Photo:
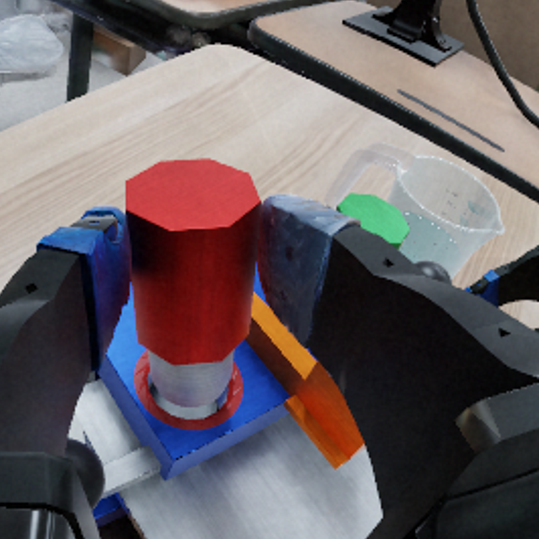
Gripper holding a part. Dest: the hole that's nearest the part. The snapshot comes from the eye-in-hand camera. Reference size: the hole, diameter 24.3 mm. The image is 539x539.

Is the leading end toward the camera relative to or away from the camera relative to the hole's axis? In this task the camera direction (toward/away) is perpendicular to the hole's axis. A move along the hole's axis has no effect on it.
Toward
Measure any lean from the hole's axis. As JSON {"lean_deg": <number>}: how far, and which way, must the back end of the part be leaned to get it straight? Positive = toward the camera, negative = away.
{"lean_deg": 3}
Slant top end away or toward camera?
toward
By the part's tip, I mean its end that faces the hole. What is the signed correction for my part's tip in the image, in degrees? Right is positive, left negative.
-12°
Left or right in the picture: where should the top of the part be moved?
Right
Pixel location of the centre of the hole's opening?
[189, 381]
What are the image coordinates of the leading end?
[190, 379]
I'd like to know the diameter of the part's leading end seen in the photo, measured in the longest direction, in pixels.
73 px
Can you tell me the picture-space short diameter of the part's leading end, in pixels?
56 px
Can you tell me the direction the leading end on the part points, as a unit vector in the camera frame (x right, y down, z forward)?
[0.03, 0.85, 0.53]
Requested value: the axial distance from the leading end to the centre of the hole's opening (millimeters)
5.0 mm
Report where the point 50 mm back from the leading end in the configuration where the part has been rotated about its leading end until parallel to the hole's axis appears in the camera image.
[232, 260]
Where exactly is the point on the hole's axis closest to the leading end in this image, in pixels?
[192, 372]
